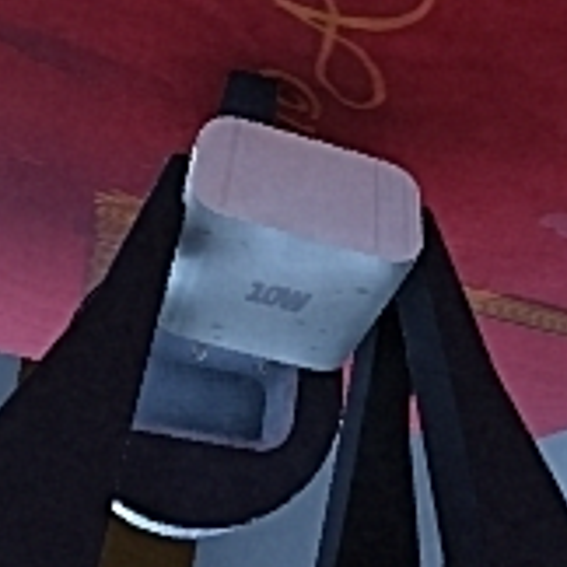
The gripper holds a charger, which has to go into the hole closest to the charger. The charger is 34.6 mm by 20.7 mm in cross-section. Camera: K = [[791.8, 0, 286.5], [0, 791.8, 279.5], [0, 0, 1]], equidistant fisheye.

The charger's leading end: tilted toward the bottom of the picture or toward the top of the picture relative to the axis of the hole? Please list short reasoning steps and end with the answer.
Leading end at (231, 353)
30 mm back along its center line: (279, 253)
If it were straight, that would be at (255, 299)
The difference has a component of 50.8 px toward the top of the picture
At about 6.1 px/mm, that's 50.8 / 6.1 = 8.3 mm
Its rear end leans asin(8.3 / 30) = 16° that way, so its leading end points toward the bottom of the picture
So: Down
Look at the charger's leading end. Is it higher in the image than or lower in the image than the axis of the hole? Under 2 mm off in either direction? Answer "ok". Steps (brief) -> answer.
Leading end at (231, 353), hole at (201, 381)
Gap along the axis ≈ 22.0 mm
Pushed straight in, it lands at (219, 381)
Its miss has a component of 1.7 px toward the top of the picture
Scale that way ≈ 4.59 px/mm
Offset = 1.7 / 4.59 = 0.4 mm
So: ok
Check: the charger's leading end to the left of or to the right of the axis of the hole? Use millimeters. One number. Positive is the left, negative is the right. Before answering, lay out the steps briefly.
Leading end at (231, 353), hole at (201, 381)
Gap along the axis ≈ 22.0 mm
Pushed straight in, it lands at (219, 381)
Its miss has a component of 18.0 px to the right
Scale that way ≈ 4.72 px/mm
Offset = 18.0 / 4.72 = 3.8 mm
So: -3.8
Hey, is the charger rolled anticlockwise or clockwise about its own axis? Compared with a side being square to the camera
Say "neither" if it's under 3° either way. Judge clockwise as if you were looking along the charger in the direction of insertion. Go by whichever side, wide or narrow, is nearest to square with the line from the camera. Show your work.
Across its leading end, its midline runs from (194, 344) to (268, 362)
Square to the camera, that would run from (197, 336) to (266, 369)
So it's rolled about 14° anticlockwise
So: Anticlockwise
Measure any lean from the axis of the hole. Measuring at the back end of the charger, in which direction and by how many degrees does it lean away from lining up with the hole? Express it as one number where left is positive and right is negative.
-7°
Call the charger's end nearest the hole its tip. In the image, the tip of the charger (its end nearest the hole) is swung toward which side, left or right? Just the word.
left
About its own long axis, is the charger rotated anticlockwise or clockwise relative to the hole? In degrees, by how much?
2° clockwise
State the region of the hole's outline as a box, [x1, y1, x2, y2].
[113, 323, 286, 440]
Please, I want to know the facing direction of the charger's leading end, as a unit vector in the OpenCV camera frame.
[-0.30, 0.59, 0.75]
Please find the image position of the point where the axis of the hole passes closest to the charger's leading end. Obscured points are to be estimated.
(211, 354)
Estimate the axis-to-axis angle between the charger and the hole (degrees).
18
